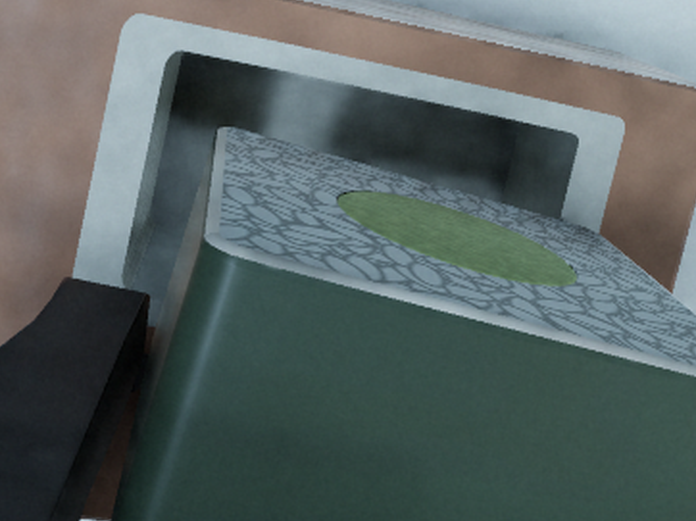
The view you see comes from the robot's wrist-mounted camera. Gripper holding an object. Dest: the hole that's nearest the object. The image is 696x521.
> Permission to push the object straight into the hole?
Not yet. Roll the object 5° counterclockwise, as seen from its tail end. Shift the object 0.6 mm left and 6.5 mm toward the camera. Then push it straight in.
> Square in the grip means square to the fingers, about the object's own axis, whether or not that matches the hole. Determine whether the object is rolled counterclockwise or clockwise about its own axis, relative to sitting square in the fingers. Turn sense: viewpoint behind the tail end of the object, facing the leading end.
Clockwise
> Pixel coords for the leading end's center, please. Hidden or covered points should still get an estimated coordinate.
[383, 279]
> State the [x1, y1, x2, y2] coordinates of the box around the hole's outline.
[117, 47, 581, 359]
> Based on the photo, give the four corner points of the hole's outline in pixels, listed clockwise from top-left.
[168, 47], [581, 132], [525, 359], [117, 294]
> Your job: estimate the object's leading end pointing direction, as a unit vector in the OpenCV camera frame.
[-0.18, -0.16, 0.97]
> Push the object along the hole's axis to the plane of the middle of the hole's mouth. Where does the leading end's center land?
[381, 273]
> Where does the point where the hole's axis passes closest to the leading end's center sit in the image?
[357, 216]
